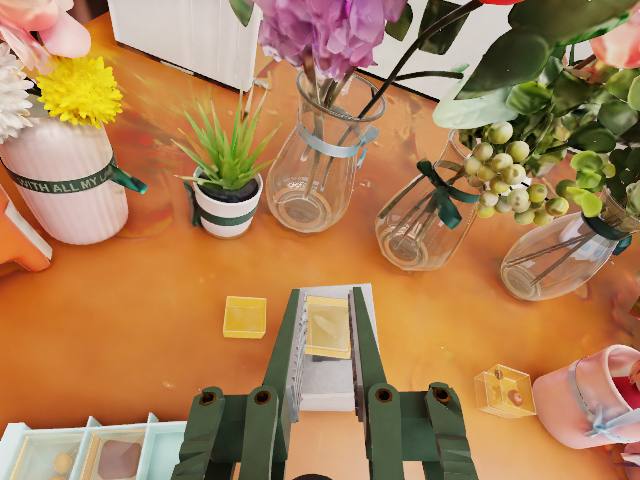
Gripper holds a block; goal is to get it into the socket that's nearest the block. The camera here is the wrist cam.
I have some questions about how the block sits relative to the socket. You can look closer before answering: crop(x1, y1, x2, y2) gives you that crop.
crop(270, 270, 390, 390)
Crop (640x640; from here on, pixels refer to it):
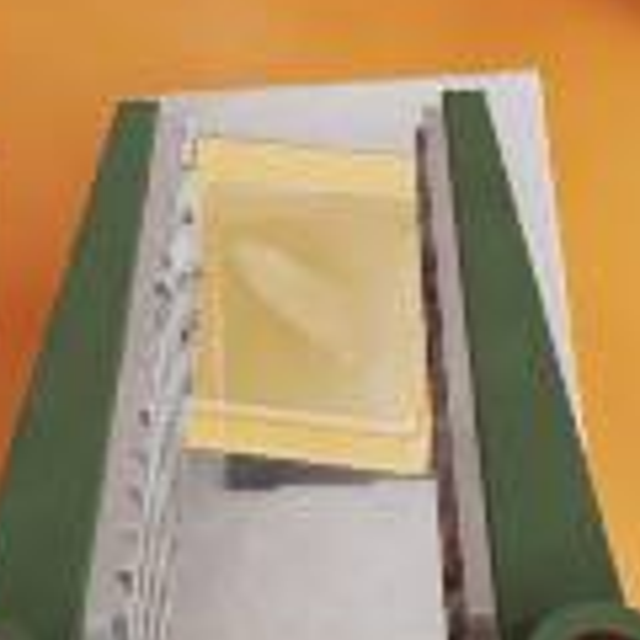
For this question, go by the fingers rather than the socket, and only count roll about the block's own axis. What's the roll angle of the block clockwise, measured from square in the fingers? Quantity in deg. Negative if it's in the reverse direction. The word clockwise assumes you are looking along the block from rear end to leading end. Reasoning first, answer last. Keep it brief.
Across its leading end, its midline runs from (183, 302) to (438, 331)
Square in the fingers, that would run from (181, 321) to (438, 313)
So it's rolled about 8° clockwise
So: +8
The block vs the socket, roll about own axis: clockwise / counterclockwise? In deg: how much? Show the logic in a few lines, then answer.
Across its leading end, its midline runs from (183, 302) to (438, 331)
Matched to the socket, that would run from (181, 324) to (438, 309)
So it's rolled about 10° clockwise
So: 10° clockwise
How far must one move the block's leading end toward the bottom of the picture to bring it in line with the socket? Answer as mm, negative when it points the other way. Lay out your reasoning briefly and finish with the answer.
Leading end at (309, 317), socket at (349, 331)
Gap along the axis ≈ 1.3 mm
Pushed straight in, it lands at (310, 319)
Its miss has a component of 12.4 px toward the top of the picture
Scale that way ≈ 8.8 px/mm
Offset = 12.4 / 8.8 = 1.4 mm
So: +1.4
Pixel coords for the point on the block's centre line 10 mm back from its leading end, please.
(305, 292)
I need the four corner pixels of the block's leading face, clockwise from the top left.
(203, 171), (449, 197), (426, 476), (161, 443)
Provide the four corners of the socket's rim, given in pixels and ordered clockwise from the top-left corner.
(211, 199), (470, 183), (500, 475), (219, 491)
